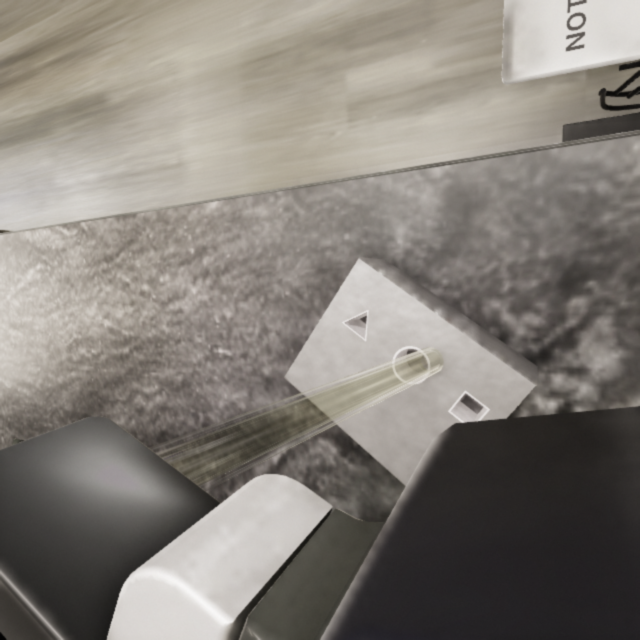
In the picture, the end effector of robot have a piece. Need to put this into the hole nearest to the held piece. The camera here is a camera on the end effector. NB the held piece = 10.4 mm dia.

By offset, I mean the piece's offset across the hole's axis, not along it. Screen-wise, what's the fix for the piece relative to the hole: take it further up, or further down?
Take it further down on the screen.

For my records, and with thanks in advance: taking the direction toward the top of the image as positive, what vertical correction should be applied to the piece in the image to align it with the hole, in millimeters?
-3 mm

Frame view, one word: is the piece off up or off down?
up

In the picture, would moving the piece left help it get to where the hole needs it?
Yes

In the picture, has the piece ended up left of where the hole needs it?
No

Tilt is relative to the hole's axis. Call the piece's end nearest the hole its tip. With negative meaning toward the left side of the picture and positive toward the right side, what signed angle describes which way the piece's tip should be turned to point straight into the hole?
-8°

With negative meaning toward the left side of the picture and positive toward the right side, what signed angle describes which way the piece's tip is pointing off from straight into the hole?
+8°

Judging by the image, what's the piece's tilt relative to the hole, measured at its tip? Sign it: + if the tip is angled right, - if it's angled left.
8°
